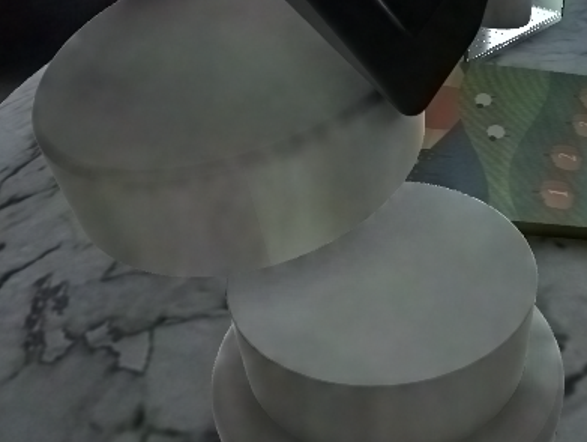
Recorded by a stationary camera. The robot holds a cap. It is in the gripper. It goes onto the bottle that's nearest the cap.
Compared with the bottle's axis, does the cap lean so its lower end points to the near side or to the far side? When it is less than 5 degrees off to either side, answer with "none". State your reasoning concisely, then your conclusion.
Lower end at (243, 135)
10 mm back along its center line: (226, 71)
If it were straight, that would be at (232, 63)
The difference has a component of 6.1 px to the near side
At about 3.13 px/mm, that's 6.1 / 3.13 = 1.9 mm
Its top leans asin(1.9 / 10) = 11° that way, so its lower end points to the far side
Answer: far side
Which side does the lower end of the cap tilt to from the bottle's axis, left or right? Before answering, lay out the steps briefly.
Lower end at (243, 135)
10 mm back along its center line: (226, 71)
If it were straight, that would be at (232, 63)
The difference has a component of 5.2 px left
At about 8.32 px/mm, that's 5.2 / 8.32 = 0.6 mm
Its top leans asin(0.6 / 10) = 3° that way, so its lower end points right
Answer: right
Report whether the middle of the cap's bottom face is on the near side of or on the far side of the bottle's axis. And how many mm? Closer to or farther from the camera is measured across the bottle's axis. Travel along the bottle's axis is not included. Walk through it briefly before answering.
Lower end at (243, 135), bottle at (381, 264)
Gap along the axis ≈ 14.6 mm
Pushed straight on, it lands at (258, 227)
Its miss has a component of 52.8 px to the far side
Scale that way ≈ 4.57 px/mm
Offset = 52.8 / 4.57 = 11.6 mm
Answer: far side, 11.6 mm
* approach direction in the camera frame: [-0.02, 0.73, 0.69]
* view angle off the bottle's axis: 50 degrees
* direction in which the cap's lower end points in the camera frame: [-0.01, 0.57, 0.82]
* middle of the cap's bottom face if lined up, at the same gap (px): (377, 166)
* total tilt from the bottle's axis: 12 degrees
